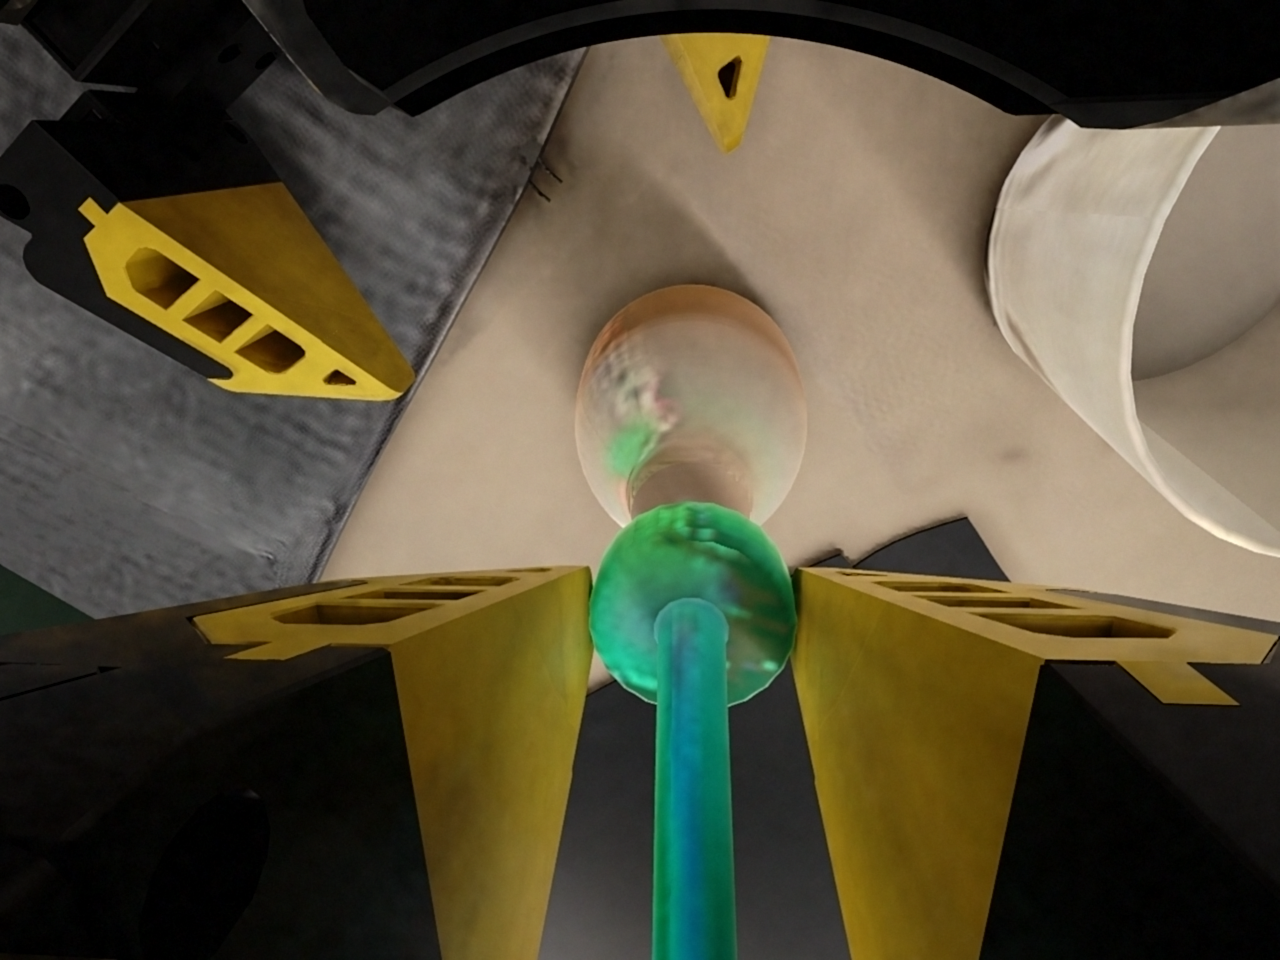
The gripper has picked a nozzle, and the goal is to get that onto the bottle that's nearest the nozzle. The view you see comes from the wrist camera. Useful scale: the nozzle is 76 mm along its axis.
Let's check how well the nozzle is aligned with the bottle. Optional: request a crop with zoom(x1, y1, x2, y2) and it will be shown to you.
zoom(330, 220, 1070, 960)
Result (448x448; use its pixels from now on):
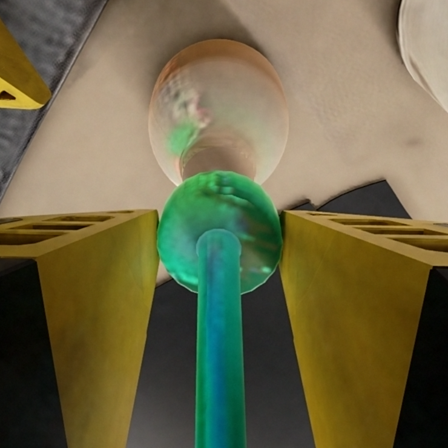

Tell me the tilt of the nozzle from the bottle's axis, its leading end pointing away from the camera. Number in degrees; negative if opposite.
8

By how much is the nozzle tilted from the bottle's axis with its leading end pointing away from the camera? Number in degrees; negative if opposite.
8

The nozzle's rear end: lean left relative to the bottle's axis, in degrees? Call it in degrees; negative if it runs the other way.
1

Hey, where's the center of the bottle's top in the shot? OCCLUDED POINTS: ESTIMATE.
(217, 179)

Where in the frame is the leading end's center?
(219, 223)

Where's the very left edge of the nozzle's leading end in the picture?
(161, 223)

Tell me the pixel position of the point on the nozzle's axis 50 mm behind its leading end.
(216, 381)

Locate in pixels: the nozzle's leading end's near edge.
(218, 169)

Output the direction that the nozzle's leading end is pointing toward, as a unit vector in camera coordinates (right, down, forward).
[0.09, -0.30, 0.95]

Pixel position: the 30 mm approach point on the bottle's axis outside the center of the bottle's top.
(218, 234)

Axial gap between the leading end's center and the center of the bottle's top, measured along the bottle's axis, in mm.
25.2 mm

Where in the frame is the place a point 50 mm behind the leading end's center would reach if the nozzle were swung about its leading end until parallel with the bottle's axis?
(221, 412)

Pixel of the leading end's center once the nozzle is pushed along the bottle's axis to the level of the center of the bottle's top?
(218, 179)

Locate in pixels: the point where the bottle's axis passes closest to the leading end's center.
(218, 224)
